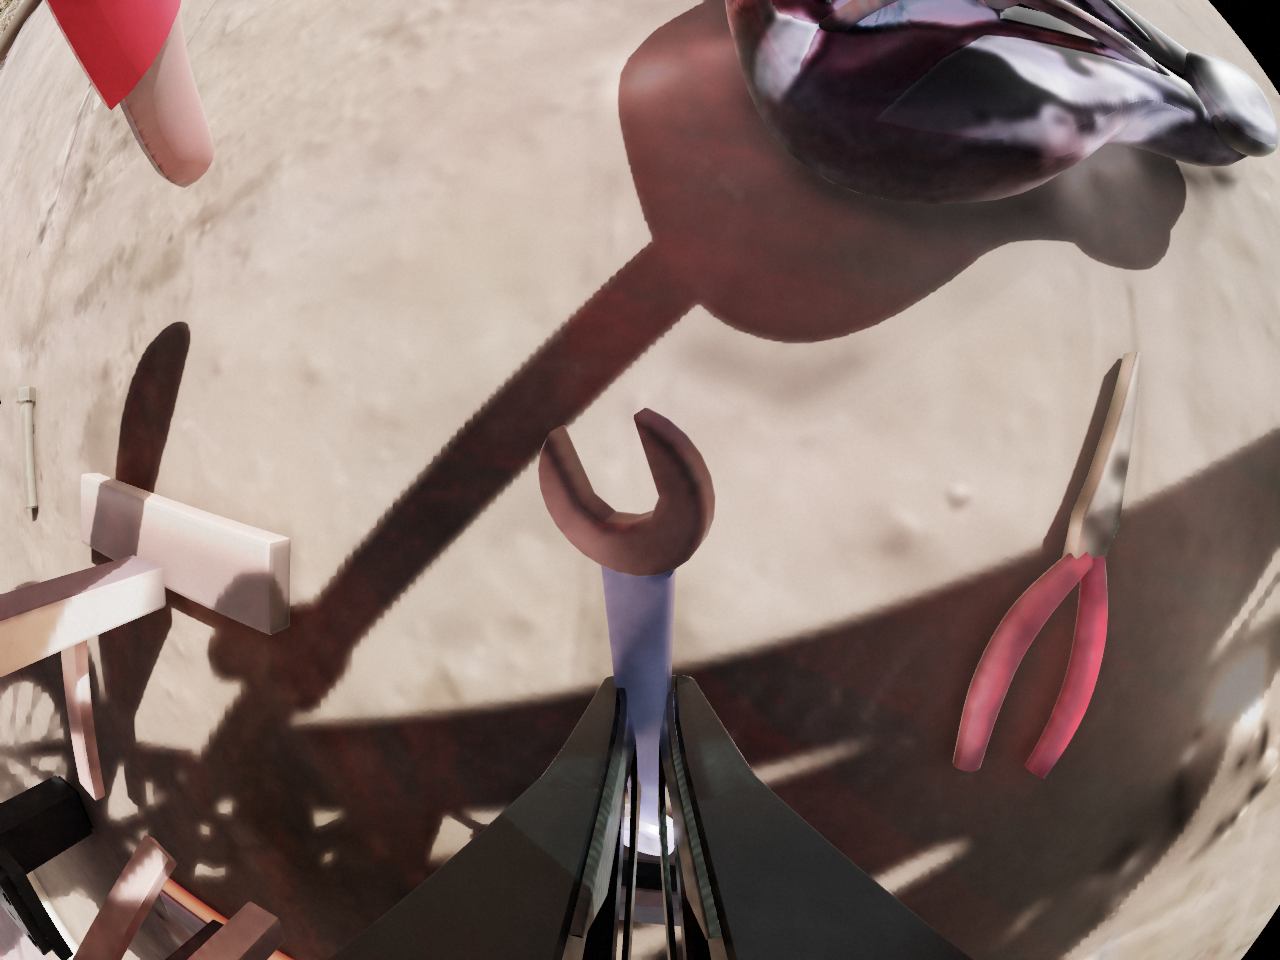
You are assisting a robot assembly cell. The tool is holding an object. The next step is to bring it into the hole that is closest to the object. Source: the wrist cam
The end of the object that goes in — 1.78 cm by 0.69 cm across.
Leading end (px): (645, 842)
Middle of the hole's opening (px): (646, 875)
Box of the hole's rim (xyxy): [610, 858, 681, 892]
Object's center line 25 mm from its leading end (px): (643, 807)
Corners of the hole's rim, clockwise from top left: (615, 858), (681, 866), (677, 892), (610, 884)
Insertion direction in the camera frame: [0.02, 0.84, 0.54]
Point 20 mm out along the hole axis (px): (645, 854)
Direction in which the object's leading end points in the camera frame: [0.03, 0.83, 0.55]
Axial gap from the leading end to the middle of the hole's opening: 17.6 mm
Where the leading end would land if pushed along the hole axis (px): (646, 861)
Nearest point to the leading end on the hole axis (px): (645, 857)
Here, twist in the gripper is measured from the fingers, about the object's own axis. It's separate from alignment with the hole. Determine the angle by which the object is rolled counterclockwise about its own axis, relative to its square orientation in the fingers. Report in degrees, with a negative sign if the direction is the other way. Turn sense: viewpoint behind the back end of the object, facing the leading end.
-21
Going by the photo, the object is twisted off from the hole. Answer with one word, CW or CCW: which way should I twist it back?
CCW
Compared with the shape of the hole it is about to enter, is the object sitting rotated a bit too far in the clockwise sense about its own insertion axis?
Yes
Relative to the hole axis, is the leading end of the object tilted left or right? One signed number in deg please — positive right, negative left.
1
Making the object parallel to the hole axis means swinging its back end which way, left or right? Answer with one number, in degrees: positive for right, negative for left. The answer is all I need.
1
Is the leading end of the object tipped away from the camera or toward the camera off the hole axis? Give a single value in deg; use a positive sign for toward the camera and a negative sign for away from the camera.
-1
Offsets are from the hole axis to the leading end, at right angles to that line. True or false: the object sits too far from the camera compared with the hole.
True
